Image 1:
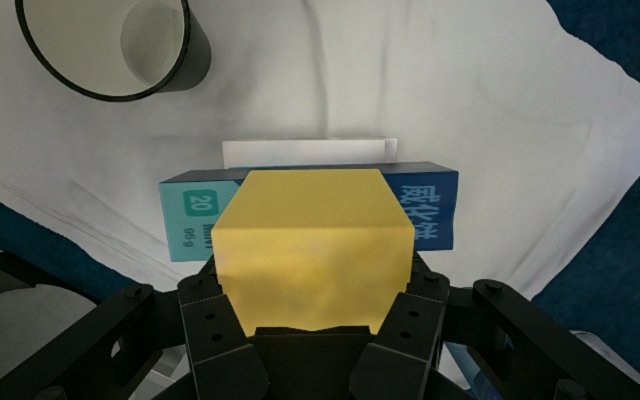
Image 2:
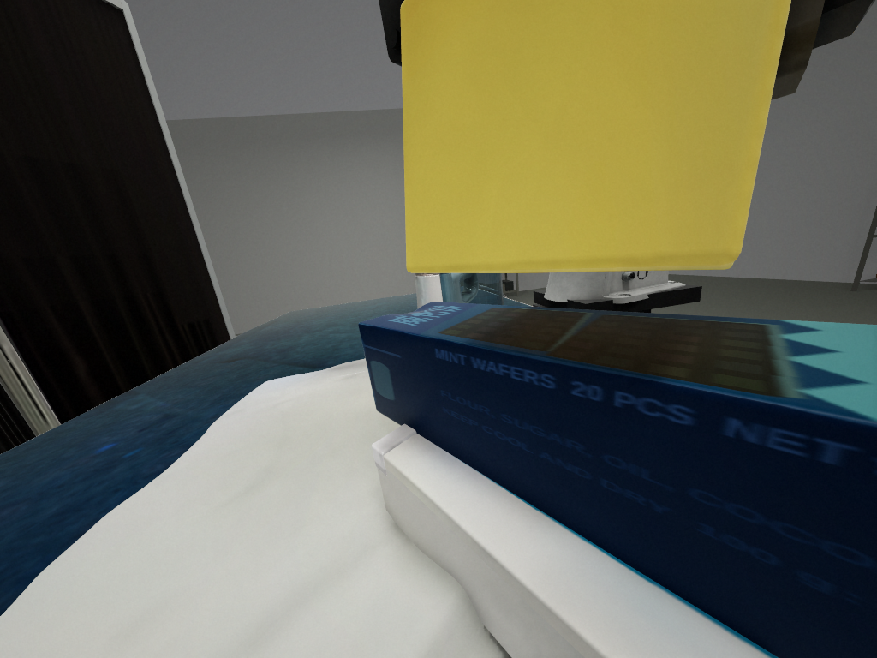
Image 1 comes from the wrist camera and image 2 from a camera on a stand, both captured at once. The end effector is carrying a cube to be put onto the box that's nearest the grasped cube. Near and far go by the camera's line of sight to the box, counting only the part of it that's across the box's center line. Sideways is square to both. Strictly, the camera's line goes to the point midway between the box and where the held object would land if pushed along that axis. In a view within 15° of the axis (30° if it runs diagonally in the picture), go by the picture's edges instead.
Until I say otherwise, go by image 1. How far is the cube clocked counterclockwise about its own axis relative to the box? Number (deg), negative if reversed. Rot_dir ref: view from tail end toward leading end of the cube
-1
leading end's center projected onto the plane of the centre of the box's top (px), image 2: [564, 327]
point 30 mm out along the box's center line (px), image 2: [573, 229]
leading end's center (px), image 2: [565, 271]
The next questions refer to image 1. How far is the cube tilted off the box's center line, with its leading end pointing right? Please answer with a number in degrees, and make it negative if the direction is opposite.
1
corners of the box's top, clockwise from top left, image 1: [156, 182], [460, 171], [454, 251], [170, 263]
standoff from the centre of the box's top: 17.9 mm
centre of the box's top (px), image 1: [311, 218]
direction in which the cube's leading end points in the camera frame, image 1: [-0.01, -0.37, 0.93]
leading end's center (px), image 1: [315, 226]
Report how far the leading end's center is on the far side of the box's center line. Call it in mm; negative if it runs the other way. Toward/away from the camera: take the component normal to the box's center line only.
-0.4
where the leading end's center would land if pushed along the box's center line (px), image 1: [314, 217]
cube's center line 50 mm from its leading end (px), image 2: [579, 84]
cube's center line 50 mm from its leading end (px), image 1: [314, 278]
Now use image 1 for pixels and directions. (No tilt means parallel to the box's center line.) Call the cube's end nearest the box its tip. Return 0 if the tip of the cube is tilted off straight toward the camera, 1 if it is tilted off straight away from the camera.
0
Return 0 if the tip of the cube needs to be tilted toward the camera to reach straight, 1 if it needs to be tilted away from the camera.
1
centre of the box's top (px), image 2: [572, 327]
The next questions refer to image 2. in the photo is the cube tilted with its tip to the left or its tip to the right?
left
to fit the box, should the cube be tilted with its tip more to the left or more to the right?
right
